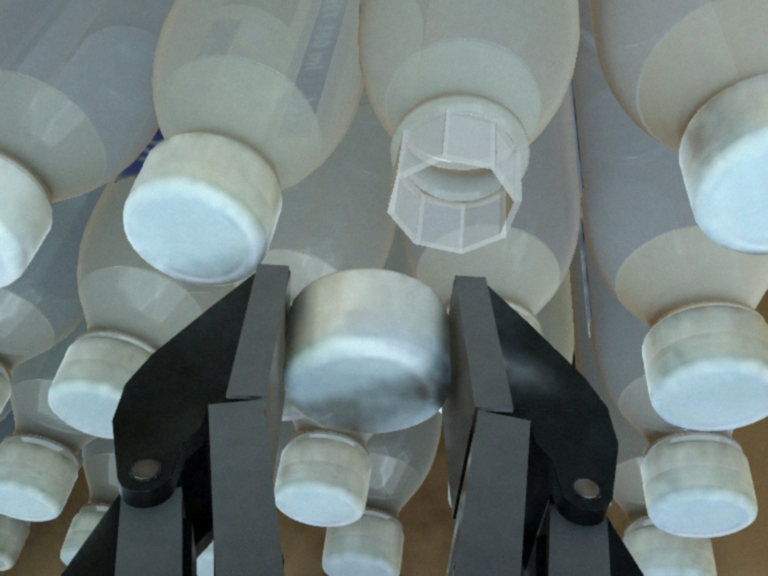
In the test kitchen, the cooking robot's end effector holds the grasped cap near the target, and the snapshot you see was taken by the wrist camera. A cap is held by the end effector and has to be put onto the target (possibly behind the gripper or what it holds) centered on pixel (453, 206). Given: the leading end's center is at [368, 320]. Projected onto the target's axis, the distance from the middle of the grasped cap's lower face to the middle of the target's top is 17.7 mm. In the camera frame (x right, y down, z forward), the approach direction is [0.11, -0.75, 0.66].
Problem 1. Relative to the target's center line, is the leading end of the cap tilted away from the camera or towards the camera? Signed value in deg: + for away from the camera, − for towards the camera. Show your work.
Leading end at [368, 320]
10 mm back along its center line: [367, 360]
If it were straight, that would be at [362, 360]
The difference has a component of 0.3 px away from the camera
At about 3.0 px/mm, that's 0.3 / 3.0 = 0.1 mm
Its tail end leans asin(0.1 / 10) = 1° that way, so its leading end points towards the camera
Answer: -1

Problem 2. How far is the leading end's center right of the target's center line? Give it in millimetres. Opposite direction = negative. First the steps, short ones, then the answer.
Leading end at [368, 320], target at [453, 206]
Gap along the axis ≈ 17.7 mm
Pushed straight on, it lands at [378, 257]
Its miss has a component of 68.0 px left
Scale that way ≈ 4.78 px/mm
Offset = 68.0 / 4.78 = 14.2 mm
Answer: -14.2

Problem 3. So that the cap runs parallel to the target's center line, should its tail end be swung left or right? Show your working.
Leading end at [368, 320]
10 mm back along its center line: [367, 360]
If it were straight, that would be at [362, 360]
The difference has a component of 5.0 px right
At about 5.15 px/mm, that's 5.0 / 5.15 = 1.0 mm
Its tail end leans asin(1.0 / 10) = 6° that way, so its leading end points left
Answer: left

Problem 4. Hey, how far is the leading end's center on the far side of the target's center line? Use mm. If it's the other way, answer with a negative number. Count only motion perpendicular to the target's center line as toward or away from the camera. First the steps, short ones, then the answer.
Leading end at [368, 320], target at [453, 206]
Gap along the axis ≈ 17.7 mm
Pushed straight on, it lands at [378, 257]
Its miss has a component of 58.8 px away from the camera
Scale that way ≈ 3.42 px/mm
Offset = 58.8 / 3.42 = 17.2 mm
Answer: 17.2

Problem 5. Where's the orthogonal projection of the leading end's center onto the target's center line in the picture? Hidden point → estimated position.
[448, 271]
